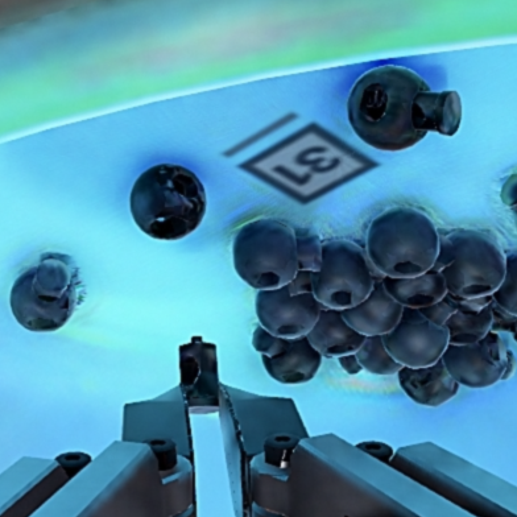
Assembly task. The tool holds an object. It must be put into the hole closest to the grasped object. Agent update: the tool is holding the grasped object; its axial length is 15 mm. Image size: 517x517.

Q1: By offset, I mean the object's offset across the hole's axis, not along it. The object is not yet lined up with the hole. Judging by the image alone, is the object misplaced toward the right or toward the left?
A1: Toward the right
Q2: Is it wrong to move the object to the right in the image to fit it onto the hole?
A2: Yes
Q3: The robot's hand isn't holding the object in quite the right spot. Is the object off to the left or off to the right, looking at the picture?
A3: It's off to the right.
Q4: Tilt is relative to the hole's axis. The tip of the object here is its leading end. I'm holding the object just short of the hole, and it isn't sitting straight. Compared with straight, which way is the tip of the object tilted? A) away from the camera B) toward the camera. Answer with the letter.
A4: B
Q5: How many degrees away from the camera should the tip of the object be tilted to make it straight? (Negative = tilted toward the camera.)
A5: 12°
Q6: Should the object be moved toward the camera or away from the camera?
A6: toward the camera
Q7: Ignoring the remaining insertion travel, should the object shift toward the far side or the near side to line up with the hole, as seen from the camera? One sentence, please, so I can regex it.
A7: It should shift toward the near side.
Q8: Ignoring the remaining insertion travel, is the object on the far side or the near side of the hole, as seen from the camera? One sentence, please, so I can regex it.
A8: It is on the far side.
